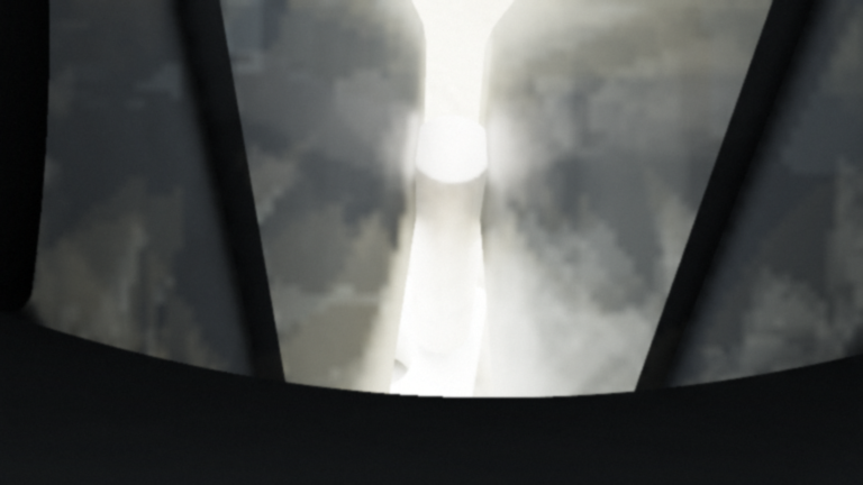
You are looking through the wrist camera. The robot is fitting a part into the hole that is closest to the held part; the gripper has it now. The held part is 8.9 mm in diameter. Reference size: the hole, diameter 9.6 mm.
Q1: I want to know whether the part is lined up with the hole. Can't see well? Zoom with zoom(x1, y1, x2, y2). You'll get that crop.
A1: zoom(270, 160, 540, 430)
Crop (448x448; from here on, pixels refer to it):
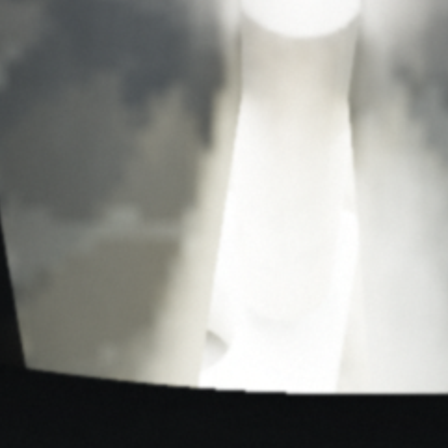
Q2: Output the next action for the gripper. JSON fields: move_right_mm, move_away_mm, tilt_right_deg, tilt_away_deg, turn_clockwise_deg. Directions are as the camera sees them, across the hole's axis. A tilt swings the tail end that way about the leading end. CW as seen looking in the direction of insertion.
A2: {"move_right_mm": -9.4, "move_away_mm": -2.8, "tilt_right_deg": 0, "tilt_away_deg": -1, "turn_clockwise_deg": 0}
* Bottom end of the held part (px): (284, 276)
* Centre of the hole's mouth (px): (183, 320)
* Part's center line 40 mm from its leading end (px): (297, 43)
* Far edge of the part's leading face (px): (282, 232)
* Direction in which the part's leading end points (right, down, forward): [-0.01, 0.48, 0.88]
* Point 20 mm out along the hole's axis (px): (174, 231)
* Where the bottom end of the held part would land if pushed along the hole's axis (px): (283, 291)
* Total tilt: 1°
